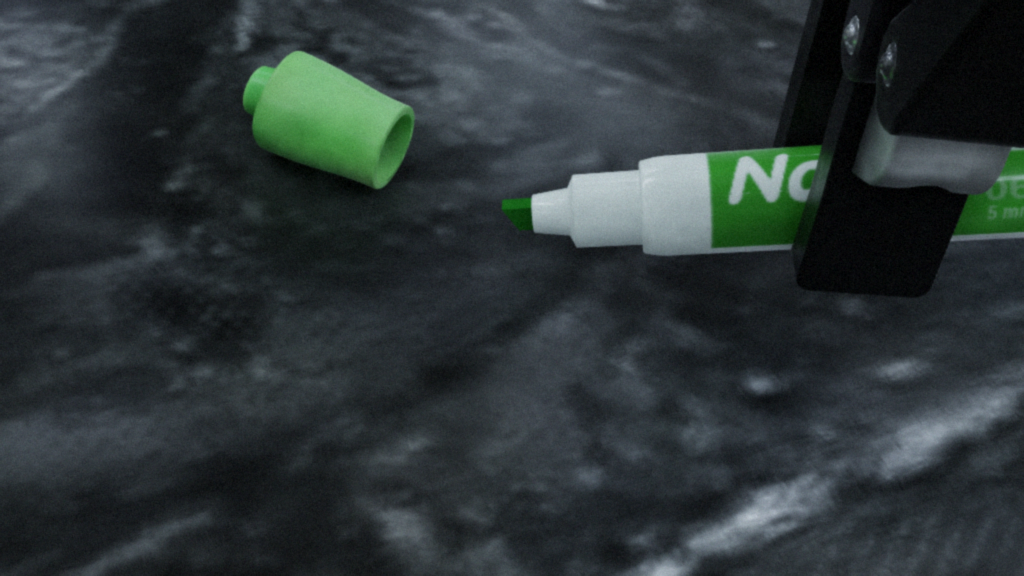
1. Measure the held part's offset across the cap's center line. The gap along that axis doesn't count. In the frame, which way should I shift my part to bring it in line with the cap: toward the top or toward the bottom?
top

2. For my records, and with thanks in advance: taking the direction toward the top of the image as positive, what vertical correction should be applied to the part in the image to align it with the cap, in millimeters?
+2.5 mm

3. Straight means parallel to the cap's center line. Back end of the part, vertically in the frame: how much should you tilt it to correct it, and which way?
27°, down

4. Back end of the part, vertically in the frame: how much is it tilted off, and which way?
27°, up

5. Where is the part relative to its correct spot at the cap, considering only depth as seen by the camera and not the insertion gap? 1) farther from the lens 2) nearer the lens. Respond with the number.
2

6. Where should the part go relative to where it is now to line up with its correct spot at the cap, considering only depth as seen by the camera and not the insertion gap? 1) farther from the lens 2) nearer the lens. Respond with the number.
1

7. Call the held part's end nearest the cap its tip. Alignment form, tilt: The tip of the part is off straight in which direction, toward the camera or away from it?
The tip is off straight by 5° toward the camera.

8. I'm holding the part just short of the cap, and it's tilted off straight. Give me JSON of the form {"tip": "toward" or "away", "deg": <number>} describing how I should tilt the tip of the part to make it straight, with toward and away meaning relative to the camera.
{"tip": "away", "deg": 5}

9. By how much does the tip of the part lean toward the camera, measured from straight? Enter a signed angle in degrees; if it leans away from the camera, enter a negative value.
5°
